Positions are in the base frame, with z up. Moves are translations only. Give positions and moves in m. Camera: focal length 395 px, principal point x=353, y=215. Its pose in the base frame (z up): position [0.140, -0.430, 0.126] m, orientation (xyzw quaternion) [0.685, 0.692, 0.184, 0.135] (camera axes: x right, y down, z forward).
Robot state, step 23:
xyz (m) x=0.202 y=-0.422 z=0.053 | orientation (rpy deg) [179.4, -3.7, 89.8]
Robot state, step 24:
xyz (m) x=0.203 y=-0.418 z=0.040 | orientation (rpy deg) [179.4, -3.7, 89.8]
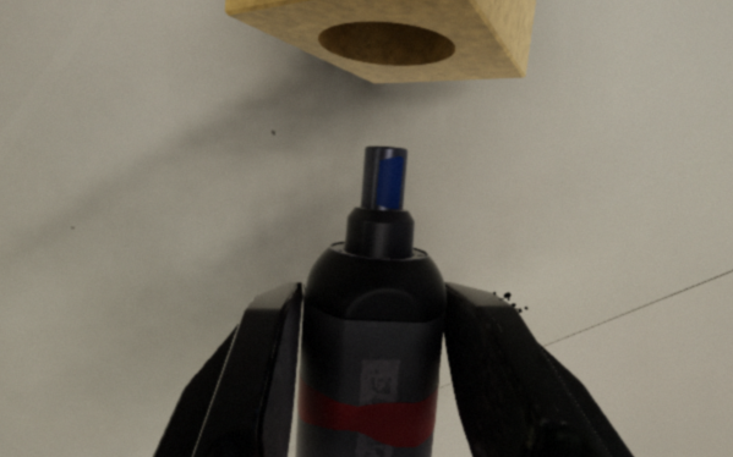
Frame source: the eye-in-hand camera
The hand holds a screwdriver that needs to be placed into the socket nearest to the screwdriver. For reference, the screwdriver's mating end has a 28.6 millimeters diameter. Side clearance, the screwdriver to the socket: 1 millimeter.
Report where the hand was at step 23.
x=0.202 y=-0.422 z=0.053
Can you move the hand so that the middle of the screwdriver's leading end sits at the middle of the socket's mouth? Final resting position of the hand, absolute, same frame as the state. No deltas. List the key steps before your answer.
Now at x=0.203 y=-0.418 z=0.040
Move by x=-0.022 y=-0.001 z=-0.005
x: 0.203 - 0.022 = 0.181
y: -0.418 - 0.001 = -0.419
z: 0.040 - 0.005 = 0.035
Answer: x=0.181 y=-0.419 z=0.035
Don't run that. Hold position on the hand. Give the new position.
x=0.203 y=-0.418 z=0.040
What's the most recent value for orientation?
[179.4, -3.7, 89.8]
